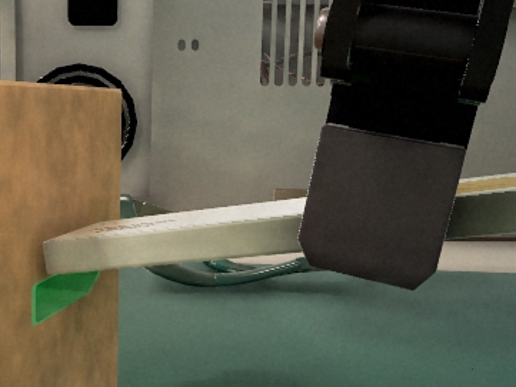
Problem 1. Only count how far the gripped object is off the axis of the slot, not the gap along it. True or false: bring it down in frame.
True
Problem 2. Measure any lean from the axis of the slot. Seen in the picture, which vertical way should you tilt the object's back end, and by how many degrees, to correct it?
Down, 9°
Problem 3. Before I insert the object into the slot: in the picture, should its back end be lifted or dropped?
Dropped
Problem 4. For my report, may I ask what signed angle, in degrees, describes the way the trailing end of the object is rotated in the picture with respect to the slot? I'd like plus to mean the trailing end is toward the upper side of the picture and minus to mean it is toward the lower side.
+9°
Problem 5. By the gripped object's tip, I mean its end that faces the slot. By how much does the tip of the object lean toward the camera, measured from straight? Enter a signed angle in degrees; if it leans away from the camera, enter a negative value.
-4°
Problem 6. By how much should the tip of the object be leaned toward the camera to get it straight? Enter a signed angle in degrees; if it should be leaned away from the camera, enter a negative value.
4°
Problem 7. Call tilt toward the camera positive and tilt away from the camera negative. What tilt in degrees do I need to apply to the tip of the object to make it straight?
+4°
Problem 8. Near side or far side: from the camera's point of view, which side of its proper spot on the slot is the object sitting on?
Near side
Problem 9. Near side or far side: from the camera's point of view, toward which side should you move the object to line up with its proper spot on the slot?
Far side
